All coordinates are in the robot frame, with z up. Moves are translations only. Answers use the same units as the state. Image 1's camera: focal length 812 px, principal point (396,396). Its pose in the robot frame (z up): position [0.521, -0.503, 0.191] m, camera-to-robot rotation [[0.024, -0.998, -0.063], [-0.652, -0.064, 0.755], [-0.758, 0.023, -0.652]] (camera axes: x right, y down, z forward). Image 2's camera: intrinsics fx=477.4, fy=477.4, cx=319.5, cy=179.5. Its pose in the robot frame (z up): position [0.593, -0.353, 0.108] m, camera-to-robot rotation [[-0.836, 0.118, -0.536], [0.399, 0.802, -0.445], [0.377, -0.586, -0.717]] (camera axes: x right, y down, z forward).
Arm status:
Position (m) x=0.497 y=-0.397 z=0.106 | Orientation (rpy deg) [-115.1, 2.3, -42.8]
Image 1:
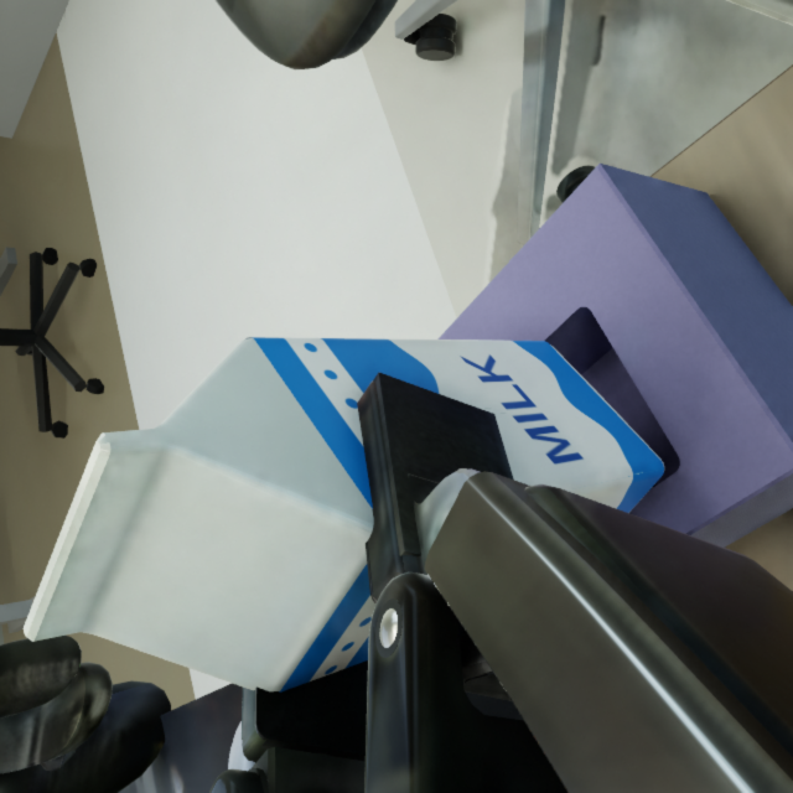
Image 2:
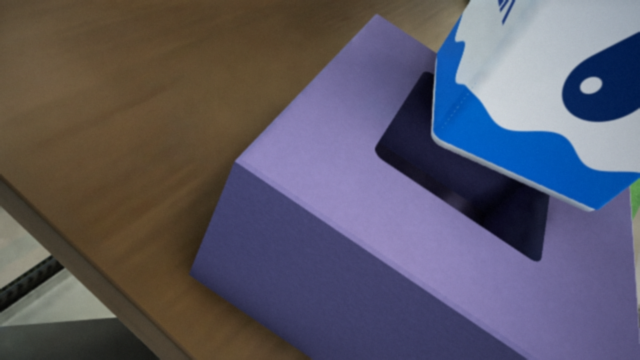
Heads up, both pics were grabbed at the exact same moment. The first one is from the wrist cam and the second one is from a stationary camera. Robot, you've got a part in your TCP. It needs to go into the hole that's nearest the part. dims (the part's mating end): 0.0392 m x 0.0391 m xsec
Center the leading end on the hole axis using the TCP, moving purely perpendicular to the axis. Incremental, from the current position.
x=0.006 y=0.002 z=0.000
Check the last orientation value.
[-115.1, 2.3, -42.8]
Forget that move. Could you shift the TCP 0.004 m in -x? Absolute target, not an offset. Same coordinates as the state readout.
x=0.493 y=-0.397 z=0.106
